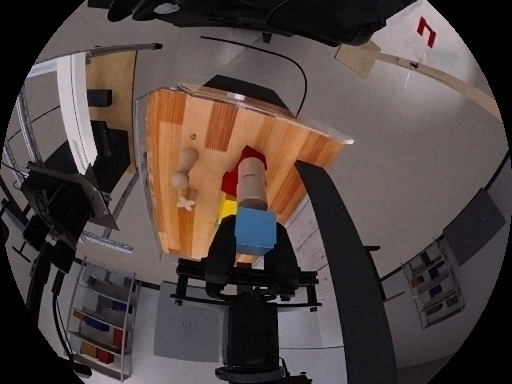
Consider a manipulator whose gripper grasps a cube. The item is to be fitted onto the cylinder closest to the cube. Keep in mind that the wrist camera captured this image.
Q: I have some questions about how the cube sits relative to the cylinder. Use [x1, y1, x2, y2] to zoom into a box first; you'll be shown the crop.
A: [210, 160, 320, 270]
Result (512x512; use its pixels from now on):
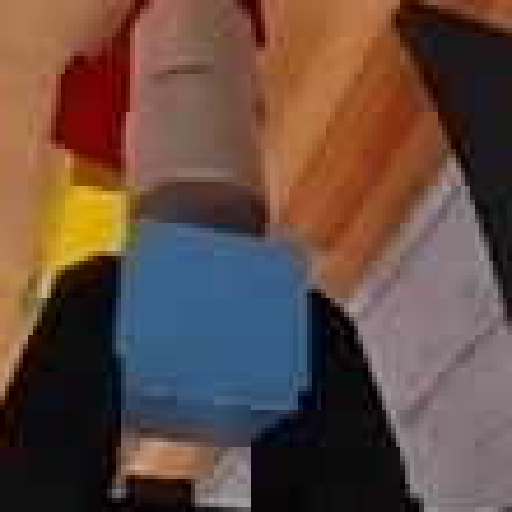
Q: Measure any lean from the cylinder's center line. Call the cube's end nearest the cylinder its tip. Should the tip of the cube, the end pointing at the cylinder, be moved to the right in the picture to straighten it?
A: No
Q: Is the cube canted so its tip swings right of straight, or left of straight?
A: Right
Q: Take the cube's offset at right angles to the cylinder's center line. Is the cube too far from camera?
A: No
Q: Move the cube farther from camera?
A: Yes
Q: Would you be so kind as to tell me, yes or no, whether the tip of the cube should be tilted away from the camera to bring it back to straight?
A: Yes
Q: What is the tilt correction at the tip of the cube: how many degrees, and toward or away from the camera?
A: 12° away from the camera
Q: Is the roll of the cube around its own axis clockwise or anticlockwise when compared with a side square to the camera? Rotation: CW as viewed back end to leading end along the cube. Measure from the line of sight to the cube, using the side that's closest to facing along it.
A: Clockwise
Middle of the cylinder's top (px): (197, 227)
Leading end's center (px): (200, 266)
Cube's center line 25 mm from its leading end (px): (191, 402)
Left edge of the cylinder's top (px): (124, 231)
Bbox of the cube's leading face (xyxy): [106, 215, 308, 307]
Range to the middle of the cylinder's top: 15.9 cm
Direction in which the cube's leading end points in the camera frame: [0.05, -0.83, 0.55]
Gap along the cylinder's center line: 13.8 mm
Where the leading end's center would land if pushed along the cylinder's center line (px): (196, 208)
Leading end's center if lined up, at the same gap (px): (201, 284)
